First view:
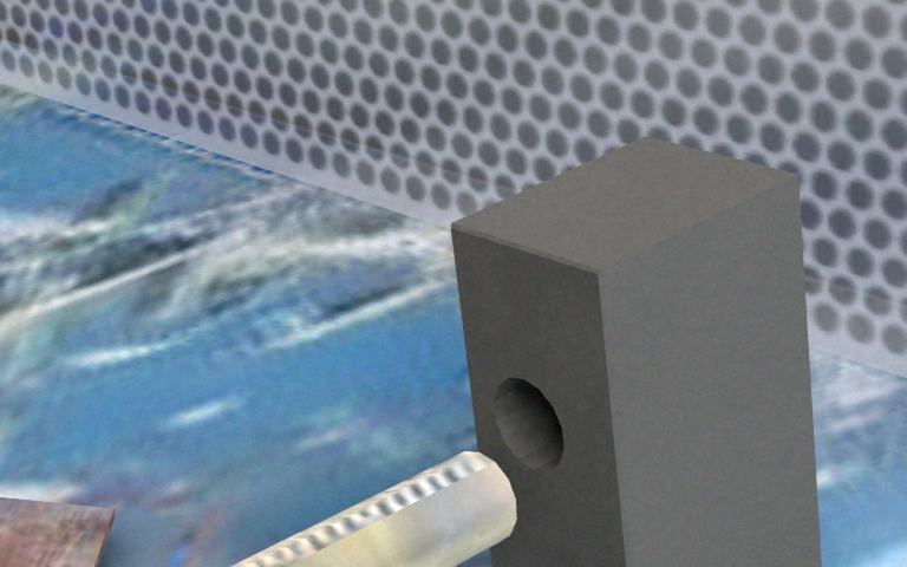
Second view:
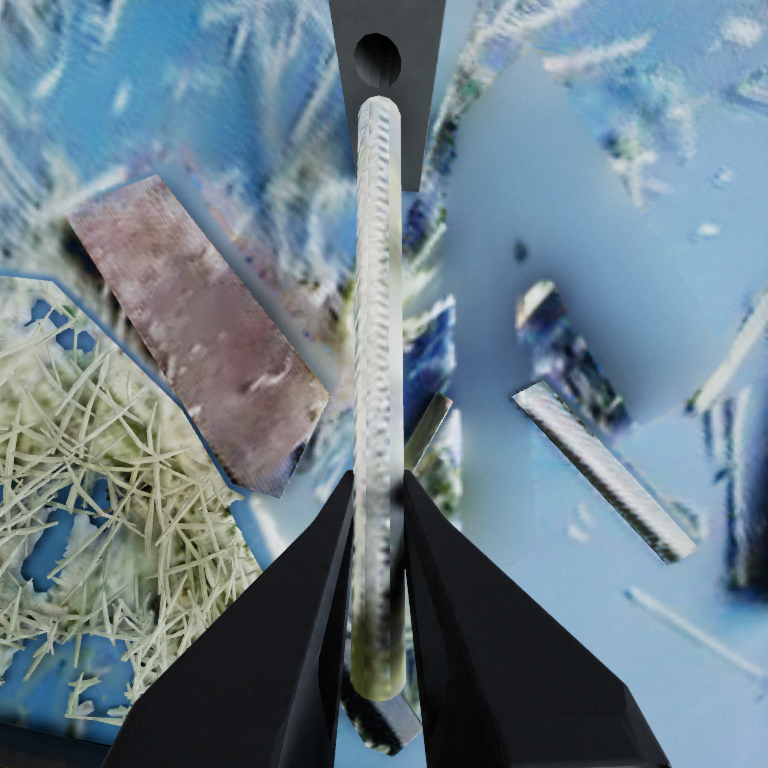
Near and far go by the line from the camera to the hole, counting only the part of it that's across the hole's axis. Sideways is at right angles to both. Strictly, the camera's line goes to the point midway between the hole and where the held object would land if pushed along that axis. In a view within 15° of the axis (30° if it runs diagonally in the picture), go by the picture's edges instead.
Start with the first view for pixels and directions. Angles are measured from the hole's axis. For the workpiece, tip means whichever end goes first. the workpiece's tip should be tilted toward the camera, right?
yes
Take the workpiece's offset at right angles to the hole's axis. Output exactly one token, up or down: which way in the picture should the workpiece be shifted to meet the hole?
up
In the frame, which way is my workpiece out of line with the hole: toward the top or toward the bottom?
bottom
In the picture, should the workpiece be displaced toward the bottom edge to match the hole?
No
